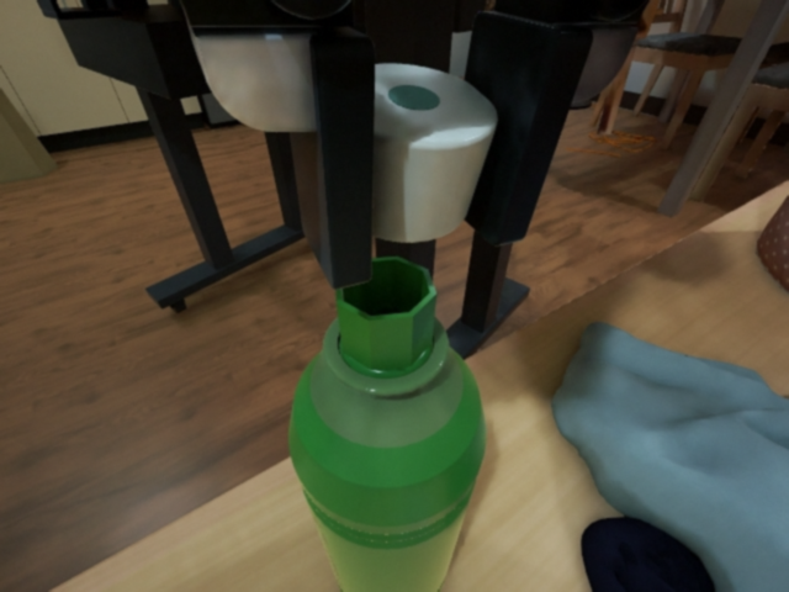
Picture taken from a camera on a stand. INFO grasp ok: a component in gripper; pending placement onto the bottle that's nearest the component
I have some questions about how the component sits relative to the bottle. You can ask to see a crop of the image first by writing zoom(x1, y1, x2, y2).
zoom(240, 10, 580, 350)
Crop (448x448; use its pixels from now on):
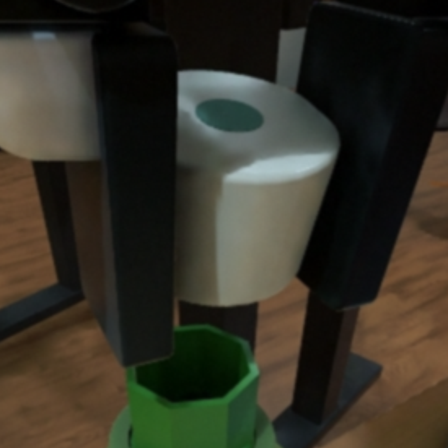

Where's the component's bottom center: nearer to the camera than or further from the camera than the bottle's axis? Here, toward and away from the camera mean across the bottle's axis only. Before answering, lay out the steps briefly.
Bottom at (209, 244), bottle at (190, 362)
Gap along the axis ≈ 19.5 mm
Pushed straight on, it lands at (209, 341)
Its miss has a component of 21.1 px further from the camera
Scale that way ≈ 3.31 px/mm
Offset = 21.1 / 3.31 = 6.4 mm
So: further

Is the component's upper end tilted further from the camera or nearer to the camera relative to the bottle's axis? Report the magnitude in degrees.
nearer, 11°

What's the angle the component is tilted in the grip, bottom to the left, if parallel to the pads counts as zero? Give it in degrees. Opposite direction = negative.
0
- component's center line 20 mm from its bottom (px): (228, 119)
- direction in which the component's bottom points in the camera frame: [-0.12, 0.62, 0.78]
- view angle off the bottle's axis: 51°
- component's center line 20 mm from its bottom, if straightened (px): (210, 108)
